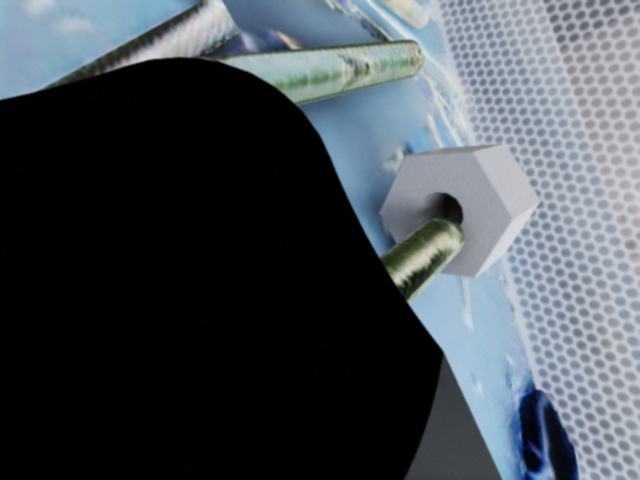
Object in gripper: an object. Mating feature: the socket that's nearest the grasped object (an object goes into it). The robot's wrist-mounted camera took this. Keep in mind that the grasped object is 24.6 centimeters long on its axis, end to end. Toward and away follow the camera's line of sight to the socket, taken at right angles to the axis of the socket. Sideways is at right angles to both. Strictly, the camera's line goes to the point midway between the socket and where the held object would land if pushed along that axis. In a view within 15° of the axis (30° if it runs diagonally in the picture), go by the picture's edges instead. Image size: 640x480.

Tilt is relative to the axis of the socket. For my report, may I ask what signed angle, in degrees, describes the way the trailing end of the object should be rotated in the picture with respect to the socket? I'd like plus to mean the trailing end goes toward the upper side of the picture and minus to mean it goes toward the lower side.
+6°
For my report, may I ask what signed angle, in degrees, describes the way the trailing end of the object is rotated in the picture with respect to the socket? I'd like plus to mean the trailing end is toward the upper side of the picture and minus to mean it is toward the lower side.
-6°
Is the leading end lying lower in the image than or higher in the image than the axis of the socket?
Lower
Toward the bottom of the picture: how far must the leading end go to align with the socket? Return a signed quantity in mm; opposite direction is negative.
-11.4
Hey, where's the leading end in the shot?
[442, 236]
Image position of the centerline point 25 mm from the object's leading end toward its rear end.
[425, 252]
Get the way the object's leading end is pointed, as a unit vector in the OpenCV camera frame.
[0.58, -0.33, 0.75]
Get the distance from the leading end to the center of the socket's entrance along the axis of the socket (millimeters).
2.5
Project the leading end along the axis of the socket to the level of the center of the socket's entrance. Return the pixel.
[444, 235]
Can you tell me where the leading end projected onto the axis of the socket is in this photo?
[437, 216]
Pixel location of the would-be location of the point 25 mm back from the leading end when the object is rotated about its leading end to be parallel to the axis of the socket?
[421, 248]
